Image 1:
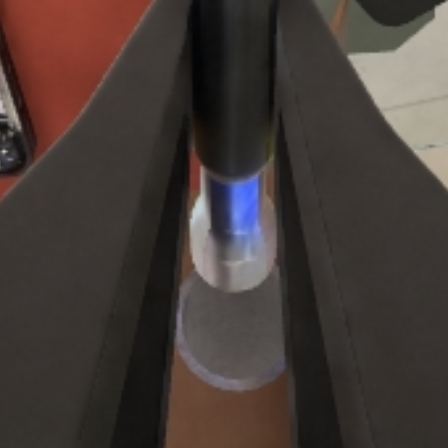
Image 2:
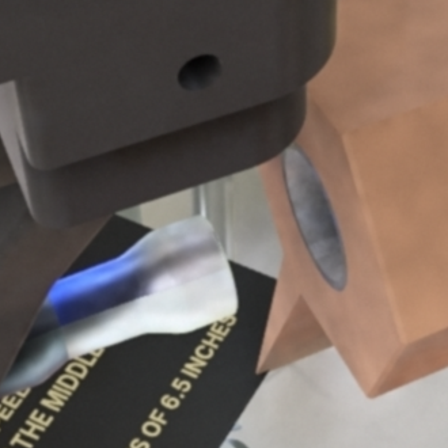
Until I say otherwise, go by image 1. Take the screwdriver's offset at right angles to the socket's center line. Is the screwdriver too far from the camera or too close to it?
Too far from the camera, by 2 mm.

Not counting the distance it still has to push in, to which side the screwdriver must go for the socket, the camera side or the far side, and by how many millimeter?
To the camera side, 2 mm.

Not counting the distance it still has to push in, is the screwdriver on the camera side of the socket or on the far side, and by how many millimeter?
On the far side, 2 mm.
